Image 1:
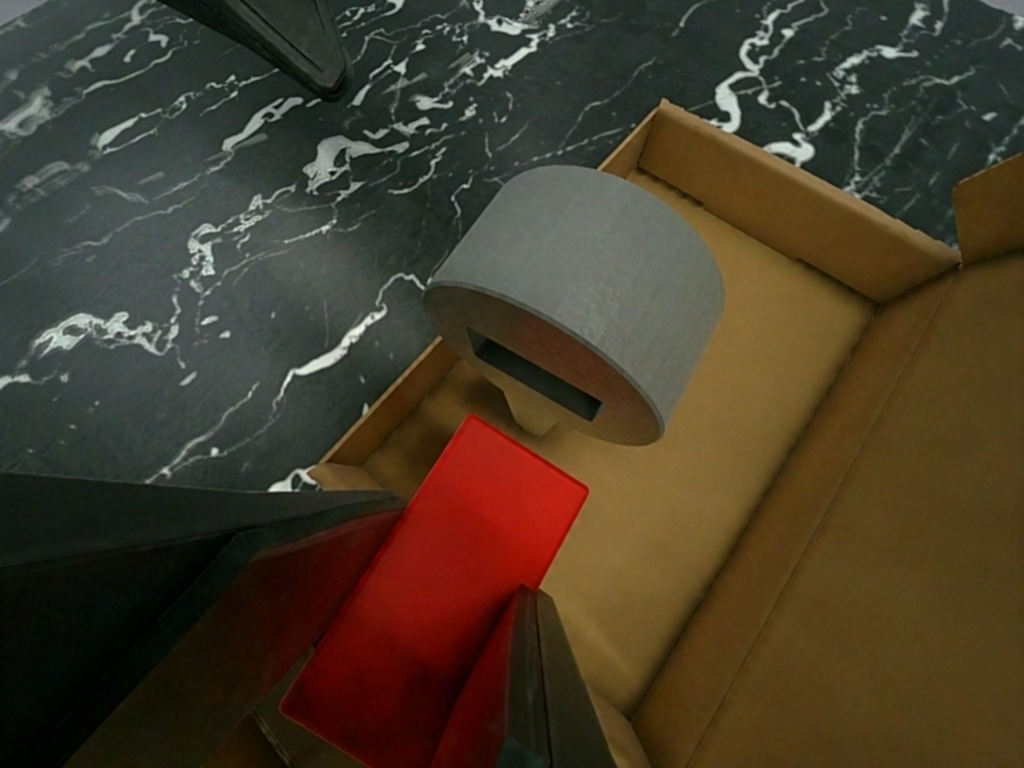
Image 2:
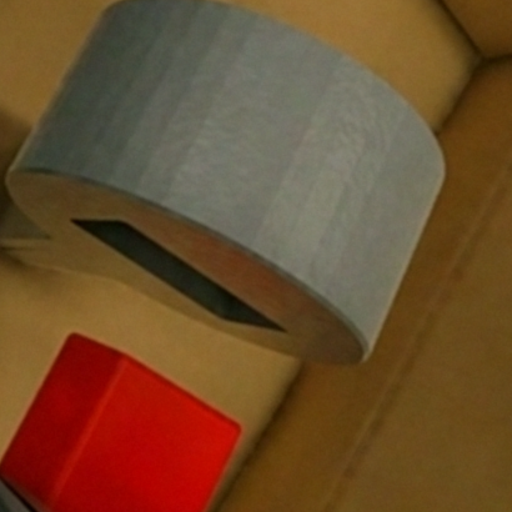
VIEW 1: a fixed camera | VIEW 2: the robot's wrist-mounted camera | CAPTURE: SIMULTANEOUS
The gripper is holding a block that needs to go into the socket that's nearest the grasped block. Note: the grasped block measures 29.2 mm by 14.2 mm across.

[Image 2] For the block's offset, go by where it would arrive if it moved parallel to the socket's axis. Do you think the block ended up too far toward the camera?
No
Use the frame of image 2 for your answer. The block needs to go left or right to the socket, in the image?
Left
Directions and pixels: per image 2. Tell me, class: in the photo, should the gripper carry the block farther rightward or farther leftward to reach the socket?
It should carry it farther leftward.
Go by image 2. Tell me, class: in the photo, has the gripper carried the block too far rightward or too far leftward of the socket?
It has carried it too far rightward.
